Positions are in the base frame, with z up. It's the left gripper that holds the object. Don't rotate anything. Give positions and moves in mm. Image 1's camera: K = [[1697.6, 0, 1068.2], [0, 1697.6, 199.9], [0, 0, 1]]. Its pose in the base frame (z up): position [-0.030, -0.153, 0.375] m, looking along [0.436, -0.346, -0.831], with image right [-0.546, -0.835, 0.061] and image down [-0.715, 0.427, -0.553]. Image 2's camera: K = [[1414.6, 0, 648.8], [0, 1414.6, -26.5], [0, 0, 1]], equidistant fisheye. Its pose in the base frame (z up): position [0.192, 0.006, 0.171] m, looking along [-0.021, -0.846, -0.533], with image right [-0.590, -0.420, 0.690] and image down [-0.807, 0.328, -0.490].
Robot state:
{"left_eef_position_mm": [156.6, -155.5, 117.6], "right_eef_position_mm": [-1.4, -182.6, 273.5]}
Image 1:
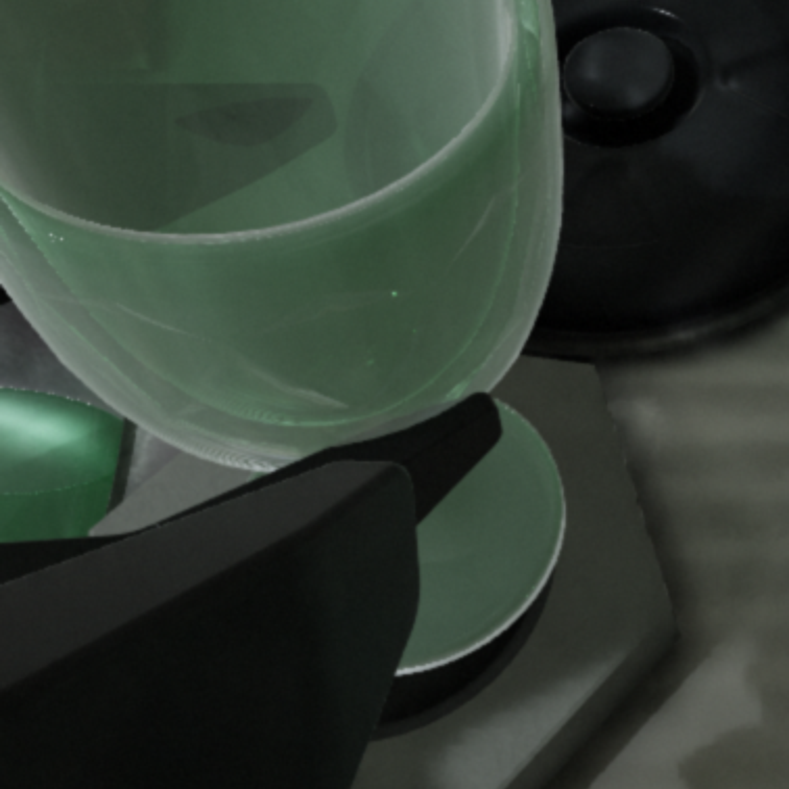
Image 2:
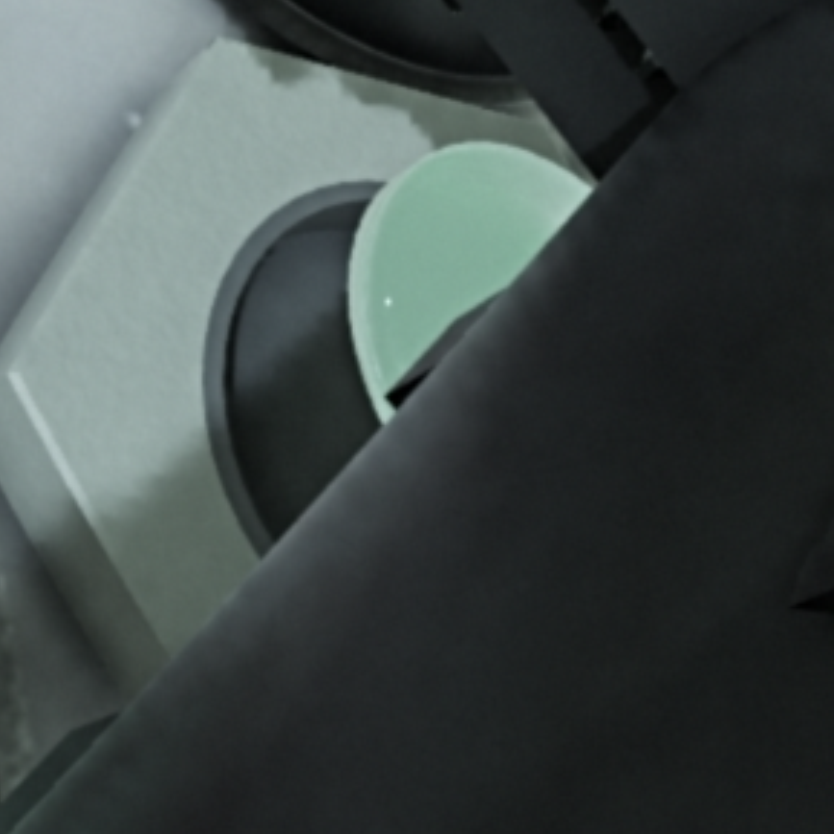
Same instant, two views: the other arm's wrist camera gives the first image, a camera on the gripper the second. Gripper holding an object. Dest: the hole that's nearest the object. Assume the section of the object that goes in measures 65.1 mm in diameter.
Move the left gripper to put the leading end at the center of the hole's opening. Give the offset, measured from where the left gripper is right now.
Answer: [1.2, 9.0, -13.7]
